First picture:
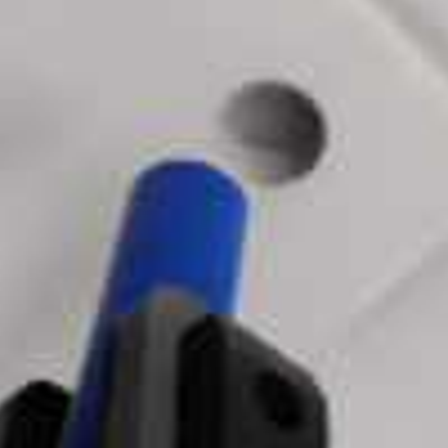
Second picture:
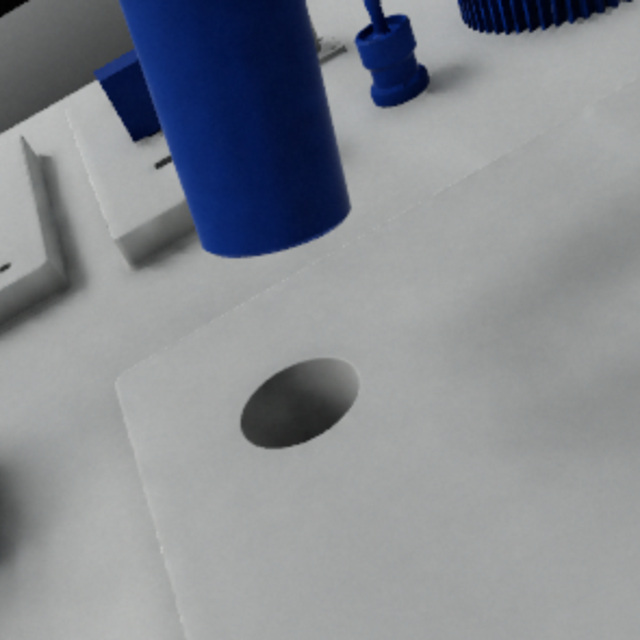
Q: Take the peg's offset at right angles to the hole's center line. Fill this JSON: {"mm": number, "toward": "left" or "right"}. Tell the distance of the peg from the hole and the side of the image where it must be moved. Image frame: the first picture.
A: {"mm": 10, "toward": "right"}
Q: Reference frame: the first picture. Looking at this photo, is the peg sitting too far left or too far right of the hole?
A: It's sitting too far left.
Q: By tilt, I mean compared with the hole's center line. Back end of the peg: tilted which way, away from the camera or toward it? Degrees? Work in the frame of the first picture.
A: Away from the camera, 13.6°
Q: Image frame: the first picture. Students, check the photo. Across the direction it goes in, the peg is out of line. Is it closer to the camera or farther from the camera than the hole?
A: Farther
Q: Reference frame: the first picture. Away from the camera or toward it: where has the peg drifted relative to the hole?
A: Away from it
